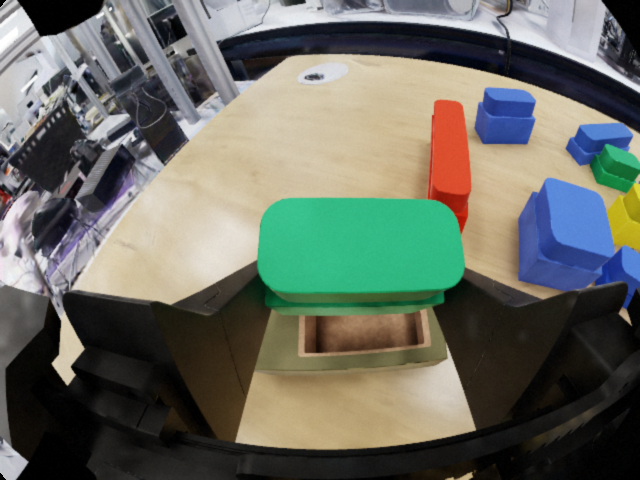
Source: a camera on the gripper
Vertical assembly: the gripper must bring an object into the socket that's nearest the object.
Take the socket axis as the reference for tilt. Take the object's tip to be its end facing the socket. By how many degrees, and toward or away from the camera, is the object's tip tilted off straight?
15 degrees, away from the camera.
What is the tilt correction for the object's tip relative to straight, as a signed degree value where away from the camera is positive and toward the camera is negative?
-15°
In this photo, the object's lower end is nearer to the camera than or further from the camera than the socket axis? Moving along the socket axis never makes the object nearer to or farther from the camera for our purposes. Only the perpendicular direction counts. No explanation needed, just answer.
Further
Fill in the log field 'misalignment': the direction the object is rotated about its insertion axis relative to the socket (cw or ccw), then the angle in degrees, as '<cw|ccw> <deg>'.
cw 2
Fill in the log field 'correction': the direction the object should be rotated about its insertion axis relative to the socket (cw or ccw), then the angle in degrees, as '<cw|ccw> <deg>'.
ccw 2
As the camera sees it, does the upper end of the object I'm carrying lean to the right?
Yes
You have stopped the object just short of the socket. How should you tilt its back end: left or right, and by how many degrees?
Left, 8°
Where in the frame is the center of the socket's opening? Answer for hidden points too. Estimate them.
(362, 319)
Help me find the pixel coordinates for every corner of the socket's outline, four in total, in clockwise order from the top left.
(305, 295), (416, 283), (424, 343), (304, 353)
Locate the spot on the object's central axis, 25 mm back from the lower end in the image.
(353, 270)
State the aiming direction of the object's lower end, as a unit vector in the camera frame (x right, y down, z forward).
[0.01, 0.34, 0.94]
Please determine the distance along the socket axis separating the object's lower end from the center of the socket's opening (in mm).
33.2
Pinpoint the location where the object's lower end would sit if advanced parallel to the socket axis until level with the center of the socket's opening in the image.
(355, 304)
